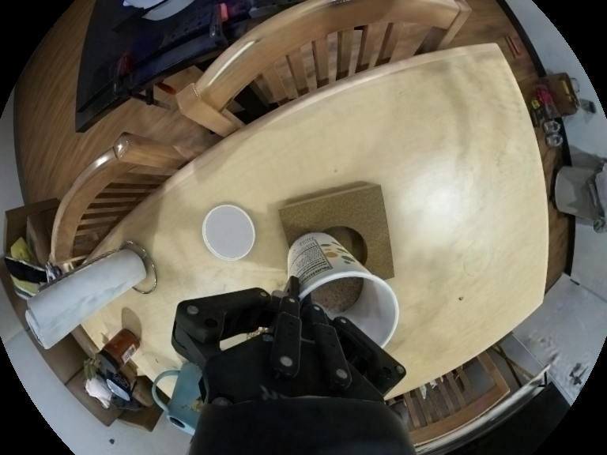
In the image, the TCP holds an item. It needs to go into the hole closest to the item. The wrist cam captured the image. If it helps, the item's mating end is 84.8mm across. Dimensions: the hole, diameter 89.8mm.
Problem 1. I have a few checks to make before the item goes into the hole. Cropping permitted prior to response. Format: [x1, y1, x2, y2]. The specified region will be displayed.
[220, 200, 410, 390]
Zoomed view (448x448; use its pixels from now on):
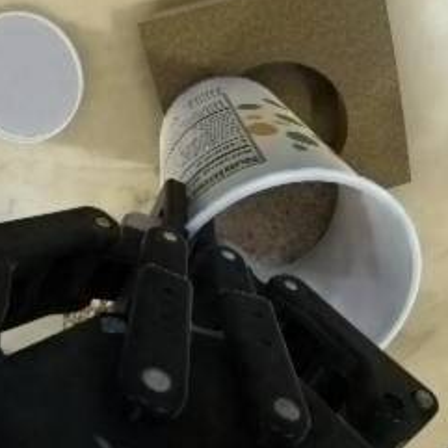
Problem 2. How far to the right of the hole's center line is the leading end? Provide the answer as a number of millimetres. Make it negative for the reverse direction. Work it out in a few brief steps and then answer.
Leading end at (226, 142), hole at (280, 130)
Gap along the axis ≈ 7.2 mm
Pushed straight in, it lands at (226, 138)
Its miss has a component of 54.5 px to the left
Scale that way ≈ 1.58 px/mm
Offset = 54.5 / 1.58 = 34.5 mm
Answer: -34.5
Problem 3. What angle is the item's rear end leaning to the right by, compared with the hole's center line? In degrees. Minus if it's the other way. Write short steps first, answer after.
Leading end at (226, 142)
50 mm back along its center line: (238, 170)
If it were straight, that would be at (227, 179)
The difference has a component of 12.5 px to the right
At about 1.88 px/mm, that's 12.5 / 1.88 = 6.6 mm
Its rear end leans asin(6.6 / 50) = 8° that way, so its leading end points to the left
Answer: 8
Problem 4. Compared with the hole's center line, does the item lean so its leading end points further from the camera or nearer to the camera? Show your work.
If it were straight, the item would be seen about 23° from end-on
It's seen about 19° from end-on
Its rear end leans 23 - 19 = 4° nearer to the camera, so its leading end points further from the camera
Answer: Further
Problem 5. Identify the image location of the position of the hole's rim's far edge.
(287, 192)
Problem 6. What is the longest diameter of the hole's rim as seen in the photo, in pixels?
138 px
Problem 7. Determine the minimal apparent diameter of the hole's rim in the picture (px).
130 px
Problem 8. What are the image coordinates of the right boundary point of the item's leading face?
(292, 129)
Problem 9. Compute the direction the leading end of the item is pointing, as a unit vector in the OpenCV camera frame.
[-0.07, -0.15, 0.99]
